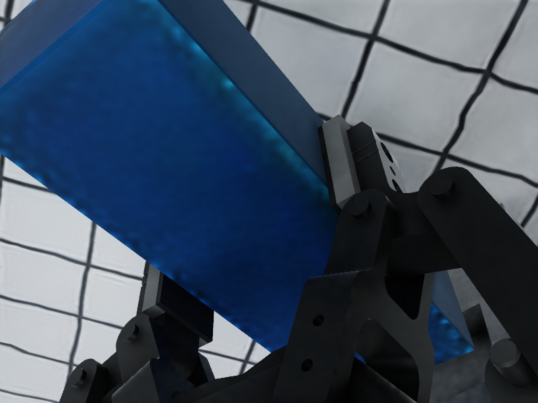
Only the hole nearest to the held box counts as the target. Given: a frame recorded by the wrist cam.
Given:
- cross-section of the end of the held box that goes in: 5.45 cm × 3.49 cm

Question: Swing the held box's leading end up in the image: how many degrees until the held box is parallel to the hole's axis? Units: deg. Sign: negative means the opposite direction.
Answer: 0
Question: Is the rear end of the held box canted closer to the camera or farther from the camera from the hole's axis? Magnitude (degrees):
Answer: closer, 15°
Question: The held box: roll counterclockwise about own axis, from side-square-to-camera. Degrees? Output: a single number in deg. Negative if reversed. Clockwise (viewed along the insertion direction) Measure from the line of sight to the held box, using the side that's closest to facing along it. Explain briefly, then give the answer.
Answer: Across its leading end, its midline runs from [332, 364] to [461, 309]
Square to the camera, that would run from [344, 391] to [443, 284]
So it's rolled about 29° clockwise
Answer: -29
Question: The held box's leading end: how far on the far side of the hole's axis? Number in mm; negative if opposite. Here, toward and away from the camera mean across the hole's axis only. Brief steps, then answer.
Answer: Leading end at [393, 338], hole at [425, 368]
Gap along the axis ≈ 20.0 mm
Pushed straight in, it lands at [425, 368]
Its miss has a component of 0.4 px closer to the camera
Scale that way ≈ 1.82 px/mm
Offset = 0.4 / 1.82 = 0.2 mm
Answer: -0.2
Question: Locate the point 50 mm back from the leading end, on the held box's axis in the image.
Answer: [321, 269]
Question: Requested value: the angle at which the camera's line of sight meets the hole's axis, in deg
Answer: 49°
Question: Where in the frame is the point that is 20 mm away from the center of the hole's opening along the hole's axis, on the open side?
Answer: [393, 337]
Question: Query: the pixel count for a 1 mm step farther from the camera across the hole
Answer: 1.8
